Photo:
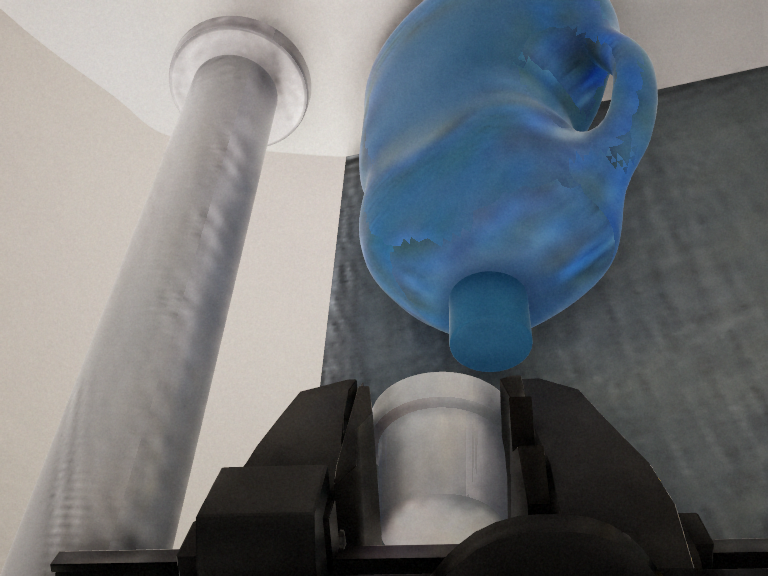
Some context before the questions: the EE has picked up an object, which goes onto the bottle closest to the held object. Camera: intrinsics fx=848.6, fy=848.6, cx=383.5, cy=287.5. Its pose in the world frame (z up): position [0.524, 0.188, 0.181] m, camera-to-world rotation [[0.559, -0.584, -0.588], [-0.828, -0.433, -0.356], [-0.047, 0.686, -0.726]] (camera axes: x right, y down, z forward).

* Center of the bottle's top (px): (490, 346)
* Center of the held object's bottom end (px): (442, 421)
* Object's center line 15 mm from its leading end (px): (442, 490)
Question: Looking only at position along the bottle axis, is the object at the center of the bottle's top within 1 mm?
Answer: No
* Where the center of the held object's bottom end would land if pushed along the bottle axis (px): (442, 355)
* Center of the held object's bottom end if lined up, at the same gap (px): (494, 411)
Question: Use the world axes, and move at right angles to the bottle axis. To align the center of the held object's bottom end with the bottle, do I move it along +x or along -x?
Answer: +x
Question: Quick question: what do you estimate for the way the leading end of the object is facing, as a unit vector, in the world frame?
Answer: [-0.06, -0.04, -1.00]
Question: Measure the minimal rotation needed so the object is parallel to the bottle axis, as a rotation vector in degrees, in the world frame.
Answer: [2, -3, 0]
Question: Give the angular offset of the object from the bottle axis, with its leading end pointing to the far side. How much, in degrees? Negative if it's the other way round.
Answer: +4
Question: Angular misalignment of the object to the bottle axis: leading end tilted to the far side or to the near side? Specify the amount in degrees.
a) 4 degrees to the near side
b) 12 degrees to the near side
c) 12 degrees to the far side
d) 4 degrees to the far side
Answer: d
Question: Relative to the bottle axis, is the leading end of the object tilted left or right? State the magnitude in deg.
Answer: 0 degrees
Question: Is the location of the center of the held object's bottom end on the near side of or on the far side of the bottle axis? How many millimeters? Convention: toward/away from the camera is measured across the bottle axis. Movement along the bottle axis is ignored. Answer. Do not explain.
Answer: Far side, 2.4 mm
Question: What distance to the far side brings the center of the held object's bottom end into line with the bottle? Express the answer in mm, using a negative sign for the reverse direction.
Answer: -2.4
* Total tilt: 4 degrees
